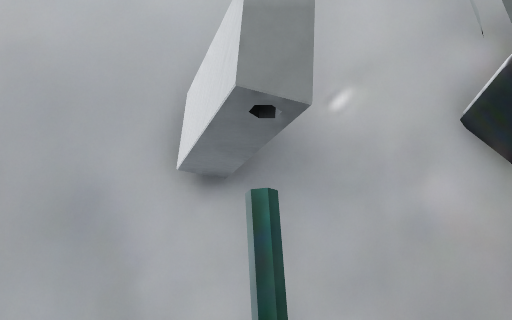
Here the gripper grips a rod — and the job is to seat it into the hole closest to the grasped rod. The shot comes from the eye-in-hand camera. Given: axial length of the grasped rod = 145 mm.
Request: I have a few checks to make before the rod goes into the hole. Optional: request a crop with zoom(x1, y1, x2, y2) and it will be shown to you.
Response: zoom(150, 60, 410, 320)
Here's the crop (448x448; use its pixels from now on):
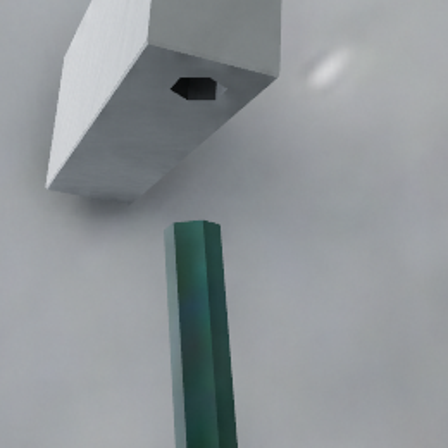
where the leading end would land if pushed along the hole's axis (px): [201, 90]
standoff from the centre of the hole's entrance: 21.2 mm
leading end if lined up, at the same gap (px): [188, 226]
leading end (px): [191, 227]
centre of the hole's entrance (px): [198, 89]

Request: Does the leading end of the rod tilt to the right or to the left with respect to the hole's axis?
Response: left

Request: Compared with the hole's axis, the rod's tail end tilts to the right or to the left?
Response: right
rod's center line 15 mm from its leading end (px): [199, 336]
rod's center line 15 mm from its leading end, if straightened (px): [184, 336]

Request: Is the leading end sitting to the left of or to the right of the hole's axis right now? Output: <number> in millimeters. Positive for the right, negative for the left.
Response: 0.4

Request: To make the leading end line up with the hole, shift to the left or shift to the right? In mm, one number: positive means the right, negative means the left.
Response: -0.4
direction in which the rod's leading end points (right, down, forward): [-0.06, -0.95, 0.31]
